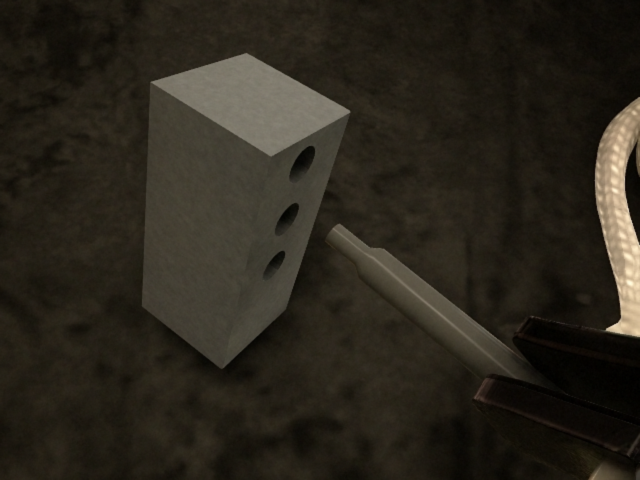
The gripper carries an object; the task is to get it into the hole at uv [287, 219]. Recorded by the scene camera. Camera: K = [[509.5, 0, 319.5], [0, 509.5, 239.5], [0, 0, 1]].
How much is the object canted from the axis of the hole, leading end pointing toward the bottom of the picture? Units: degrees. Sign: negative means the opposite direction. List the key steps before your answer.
Leading end at x=332, y=232
50 mm back along its center line: x=491, y=361
If it were straight, that would be at x=505, y=343
The difference has a component of 22.5 px toward the bottom of the picture
At about 4.24 px/mm, that's 22.5 / 4.24 = 5.3 mm
Its tail end leans asin(5.3 / 50) = 6° that way, so its leading end points toward the top of the picture
=> -6
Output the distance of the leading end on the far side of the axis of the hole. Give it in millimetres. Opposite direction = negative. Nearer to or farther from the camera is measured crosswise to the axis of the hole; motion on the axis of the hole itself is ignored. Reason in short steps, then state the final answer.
Leading end at x=332, y=232, hole at x=287, y=219
Gap along the axis ≈ 15.3 mm
Pushed straight in, it lands at x=286, y=203
Its miss has a component of 9.1 px nearer to the camera
Scale that way ≈ 1.28 px/mm
Offset = 9.1 / 1.28 = 7.1 mm
=> -7.1
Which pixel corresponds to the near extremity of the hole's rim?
x=280, y=216
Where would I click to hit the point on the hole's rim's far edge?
x=292, y=223
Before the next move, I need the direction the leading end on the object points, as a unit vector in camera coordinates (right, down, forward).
[-0.74, -0.61, 0.27]
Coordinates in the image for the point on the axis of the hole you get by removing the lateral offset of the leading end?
x=330, y=248
